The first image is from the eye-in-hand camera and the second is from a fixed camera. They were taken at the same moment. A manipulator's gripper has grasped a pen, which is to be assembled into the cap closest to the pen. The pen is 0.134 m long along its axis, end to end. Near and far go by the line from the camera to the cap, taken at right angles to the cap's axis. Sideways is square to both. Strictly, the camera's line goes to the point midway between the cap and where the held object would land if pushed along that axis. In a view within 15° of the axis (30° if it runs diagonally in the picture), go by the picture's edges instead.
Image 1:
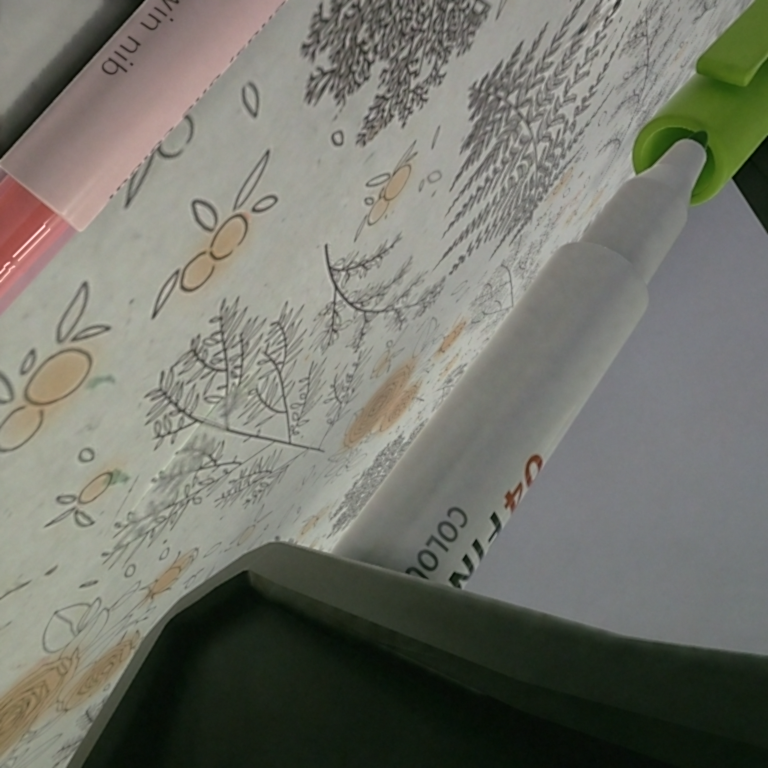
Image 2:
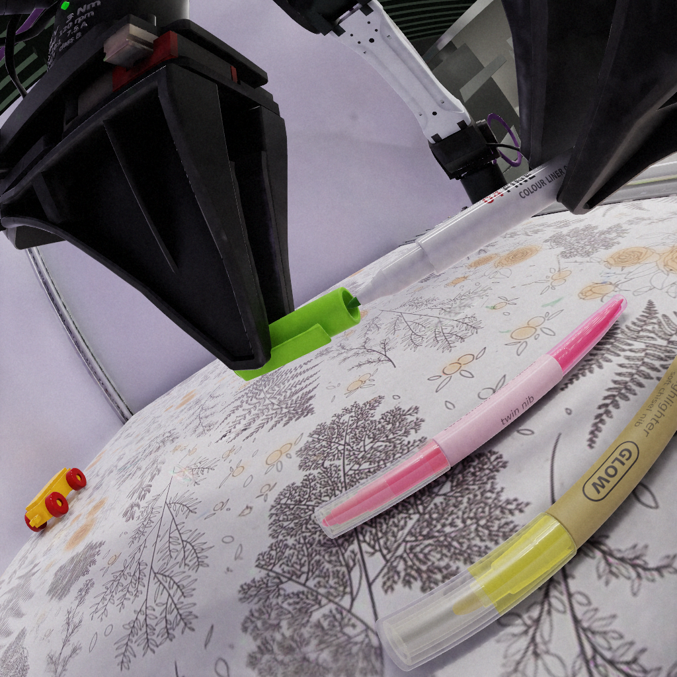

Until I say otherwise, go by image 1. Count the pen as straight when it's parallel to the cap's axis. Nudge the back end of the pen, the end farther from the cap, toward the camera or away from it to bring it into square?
Toward the camera
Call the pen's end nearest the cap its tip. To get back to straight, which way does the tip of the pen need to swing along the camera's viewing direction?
Away from the camera
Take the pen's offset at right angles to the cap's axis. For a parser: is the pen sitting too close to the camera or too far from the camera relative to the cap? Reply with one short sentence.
It is too close to the camera.
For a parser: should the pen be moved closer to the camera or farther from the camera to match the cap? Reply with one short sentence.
It should be moved farther from the camera.
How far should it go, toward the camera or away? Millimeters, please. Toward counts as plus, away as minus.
-5 mm
